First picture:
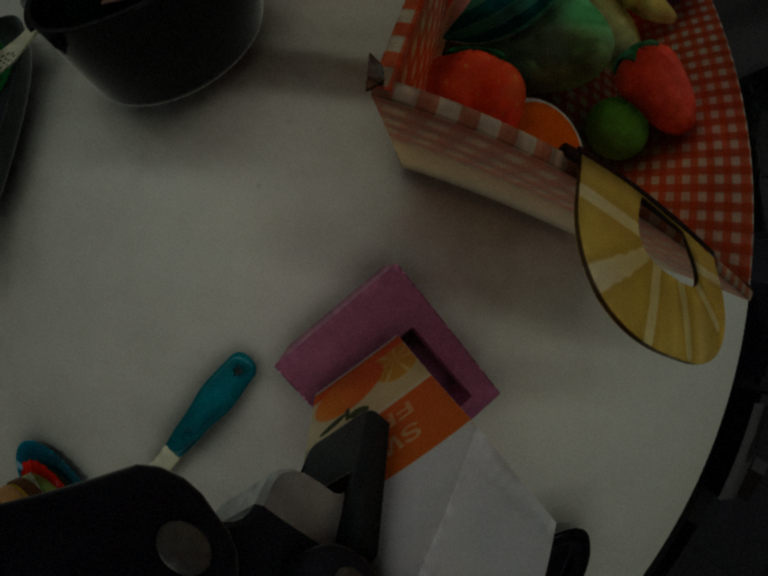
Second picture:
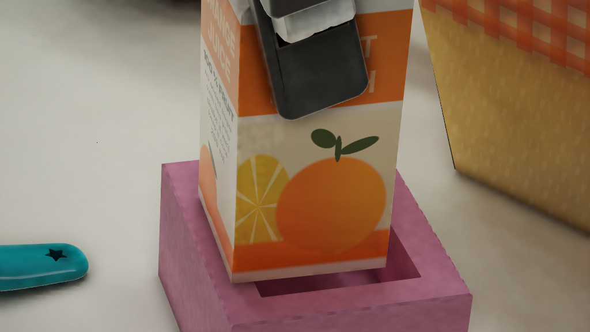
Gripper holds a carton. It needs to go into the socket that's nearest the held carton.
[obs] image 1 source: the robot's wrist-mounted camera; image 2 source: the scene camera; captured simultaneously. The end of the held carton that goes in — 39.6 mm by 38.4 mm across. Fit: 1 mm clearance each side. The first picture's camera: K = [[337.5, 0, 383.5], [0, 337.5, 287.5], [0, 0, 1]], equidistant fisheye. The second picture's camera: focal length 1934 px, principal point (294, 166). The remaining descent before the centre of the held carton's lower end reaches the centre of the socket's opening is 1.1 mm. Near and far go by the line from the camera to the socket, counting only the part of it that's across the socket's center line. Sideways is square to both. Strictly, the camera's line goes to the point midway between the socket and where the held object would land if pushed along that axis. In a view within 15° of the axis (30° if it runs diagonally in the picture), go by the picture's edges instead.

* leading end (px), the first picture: (386, 399)
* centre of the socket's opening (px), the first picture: (404, 396)
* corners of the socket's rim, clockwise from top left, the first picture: (330, 393), (412, 324), (471, 396), (395, 458)
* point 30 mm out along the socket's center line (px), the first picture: (421, 429)
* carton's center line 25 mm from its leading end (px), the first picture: (397, 429)
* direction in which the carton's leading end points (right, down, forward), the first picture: [-0.14, -0.07, 0.99]
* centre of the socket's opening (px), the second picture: (317, 240)
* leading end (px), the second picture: (289, 229)
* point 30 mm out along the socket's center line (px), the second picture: (326, 139)
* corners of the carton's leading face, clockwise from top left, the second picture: (197, 193), (344, 178), (385, 267), (230, 284)
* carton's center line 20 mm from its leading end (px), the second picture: (294, 164)
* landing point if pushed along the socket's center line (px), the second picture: (289, 233)
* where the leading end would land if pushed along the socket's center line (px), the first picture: (385, 398)
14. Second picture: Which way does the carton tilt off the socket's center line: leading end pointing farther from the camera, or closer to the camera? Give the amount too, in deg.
2° farther
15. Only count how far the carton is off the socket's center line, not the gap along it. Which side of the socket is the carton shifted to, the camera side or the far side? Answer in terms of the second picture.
The far side, 2.0 mm.
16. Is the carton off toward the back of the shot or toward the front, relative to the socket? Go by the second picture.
Toward the back
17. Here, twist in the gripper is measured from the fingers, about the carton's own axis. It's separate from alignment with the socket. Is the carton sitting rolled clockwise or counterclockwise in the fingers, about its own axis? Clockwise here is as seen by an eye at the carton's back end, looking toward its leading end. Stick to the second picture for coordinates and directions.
clockwise
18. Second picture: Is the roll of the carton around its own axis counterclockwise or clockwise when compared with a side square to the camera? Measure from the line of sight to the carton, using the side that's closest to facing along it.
counterclockwise
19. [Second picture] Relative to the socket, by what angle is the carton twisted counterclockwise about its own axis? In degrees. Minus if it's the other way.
-2
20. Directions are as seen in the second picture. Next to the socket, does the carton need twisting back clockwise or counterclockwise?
counterclockwise
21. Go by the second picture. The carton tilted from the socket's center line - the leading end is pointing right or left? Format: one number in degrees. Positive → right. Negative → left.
0
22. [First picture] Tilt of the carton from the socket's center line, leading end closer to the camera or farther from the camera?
closer
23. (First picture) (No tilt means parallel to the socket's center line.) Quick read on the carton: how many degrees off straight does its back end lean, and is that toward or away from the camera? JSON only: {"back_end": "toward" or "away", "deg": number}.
{"back_end": "away", "deg": 2}
